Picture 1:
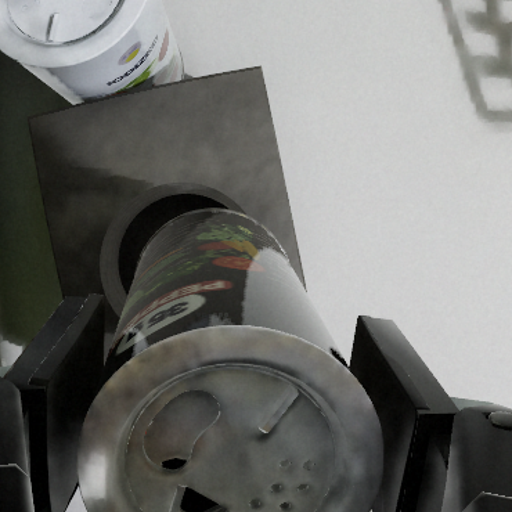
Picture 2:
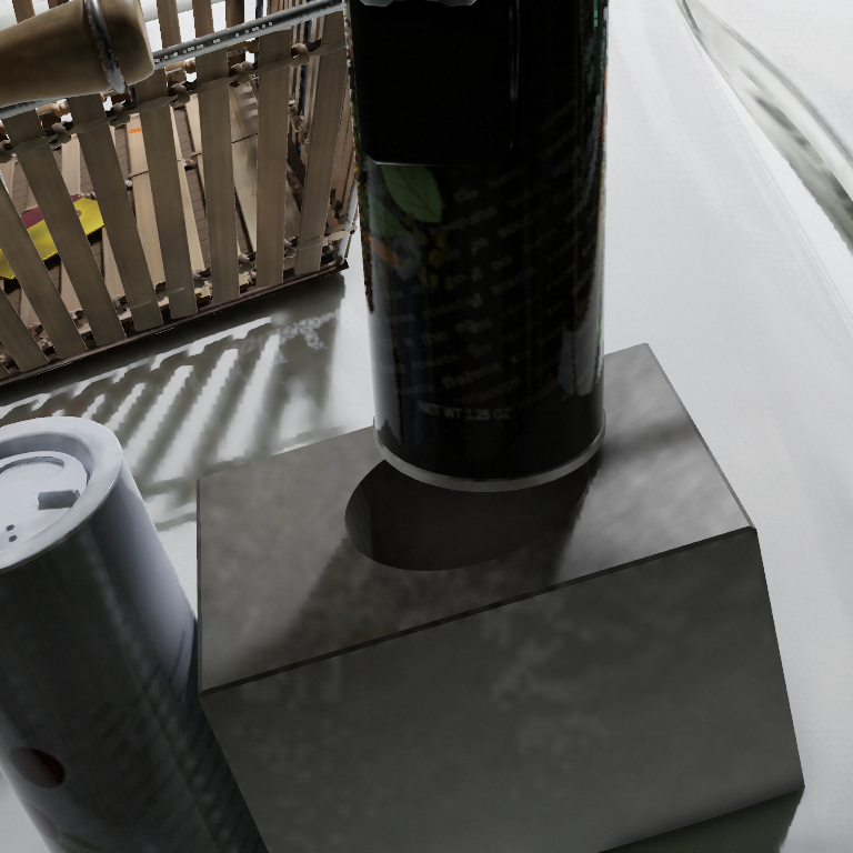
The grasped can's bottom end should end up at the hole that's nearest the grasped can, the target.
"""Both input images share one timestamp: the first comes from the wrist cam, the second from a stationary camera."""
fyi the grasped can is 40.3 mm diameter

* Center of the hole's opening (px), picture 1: (180, 264)
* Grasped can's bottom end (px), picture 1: (213, 285)
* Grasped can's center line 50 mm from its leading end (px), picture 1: (220, 357)
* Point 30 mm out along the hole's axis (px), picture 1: (175, 267)
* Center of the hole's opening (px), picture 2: (465, 490)
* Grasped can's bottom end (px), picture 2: (489, 428)
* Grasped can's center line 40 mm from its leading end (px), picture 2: (482, 216)
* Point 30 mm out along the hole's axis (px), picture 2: (420, 342)
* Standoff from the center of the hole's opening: 6 mm
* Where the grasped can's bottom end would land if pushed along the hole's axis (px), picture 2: (497, 457)
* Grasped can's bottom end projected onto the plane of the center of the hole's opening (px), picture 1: (213, 284)
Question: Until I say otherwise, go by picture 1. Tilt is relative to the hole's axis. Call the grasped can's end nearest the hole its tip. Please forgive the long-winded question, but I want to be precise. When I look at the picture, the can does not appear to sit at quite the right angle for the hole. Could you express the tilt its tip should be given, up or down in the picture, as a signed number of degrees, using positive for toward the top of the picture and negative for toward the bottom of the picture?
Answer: -12°
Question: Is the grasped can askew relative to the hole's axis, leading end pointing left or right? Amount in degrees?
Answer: Left, 1°
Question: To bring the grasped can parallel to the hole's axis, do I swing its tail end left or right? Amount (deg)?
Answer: Left, 1°
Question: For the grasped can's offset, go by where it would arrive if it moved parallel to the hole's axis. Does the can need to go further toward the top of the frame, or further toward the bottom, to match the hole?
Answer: Further toward the top
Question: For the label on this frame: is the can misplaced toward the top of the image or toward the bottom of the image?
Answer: Bottom
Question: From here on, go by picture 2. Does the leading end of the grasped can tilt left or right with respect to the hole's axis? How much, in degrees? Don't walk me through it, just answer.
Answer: Left, 12°
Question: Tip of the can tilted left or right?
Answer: Left
